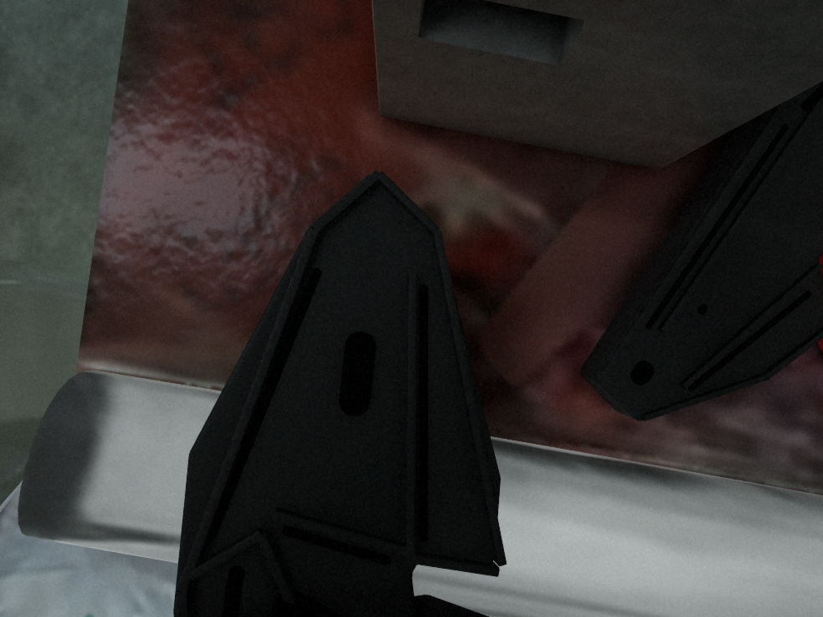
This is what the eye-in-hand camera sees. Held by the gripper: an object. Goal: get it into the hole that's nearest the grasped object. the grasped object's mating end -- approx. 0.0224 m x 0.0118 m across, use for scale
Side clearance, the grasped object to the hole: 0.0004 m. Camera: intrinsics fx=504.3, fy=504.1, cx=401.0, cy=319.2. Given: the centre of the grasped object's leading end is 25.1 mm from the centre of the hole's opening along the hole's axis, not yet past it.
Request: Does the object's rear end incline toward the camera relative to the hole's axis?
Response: Yes
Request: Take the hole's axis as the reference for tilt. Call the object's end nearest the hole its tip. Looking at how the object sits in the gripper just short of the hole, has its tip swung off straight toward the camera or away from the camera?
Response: Its tip has swung 3.8° away from the camera.
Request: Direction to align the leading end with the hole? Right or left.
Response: Right
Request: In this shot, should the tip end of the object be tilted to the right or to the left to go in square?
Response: It should be tilted to the right.
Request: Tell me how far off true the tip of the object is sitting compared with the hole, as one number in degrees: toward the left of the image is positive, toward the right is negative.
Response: 6.0°
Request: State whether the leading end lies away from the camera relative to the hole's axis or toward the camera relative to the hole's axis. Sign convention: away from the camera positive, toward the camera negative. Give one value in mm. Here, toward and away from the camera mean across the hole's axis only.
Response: 1.6
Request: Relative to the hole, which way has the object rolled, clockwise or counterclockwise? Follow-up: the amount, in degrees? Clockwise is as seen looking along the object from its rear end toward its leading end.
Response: Clockwise, 9.6°
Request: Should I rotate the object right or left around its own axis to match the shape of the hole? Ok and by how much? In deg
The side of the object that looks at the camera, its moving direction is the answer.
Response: Left, 9.6°
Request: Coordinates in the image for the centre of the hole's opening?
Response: (496, 30)
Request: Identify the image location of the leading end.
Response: (374, 181)
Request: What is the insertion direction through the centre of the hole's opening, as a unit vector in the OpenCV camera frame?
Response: [0.18, -0.98, -0.01]
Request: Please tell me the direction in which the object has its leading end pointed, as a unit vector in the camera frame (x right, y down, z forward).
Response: [0.08, -1.00, 0.05]
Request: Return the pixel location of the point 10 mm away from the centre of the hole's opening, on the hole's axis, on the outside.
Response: (484, 96)
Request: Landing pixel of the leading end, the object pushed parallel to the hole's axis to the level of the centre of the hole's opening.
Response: (404, 18)
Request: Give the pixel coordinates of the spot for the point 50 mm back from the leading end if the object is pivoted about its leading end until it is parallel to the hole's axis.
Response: (315, 502)
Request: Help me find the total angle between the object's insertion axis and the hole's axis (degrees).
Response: 7.1°
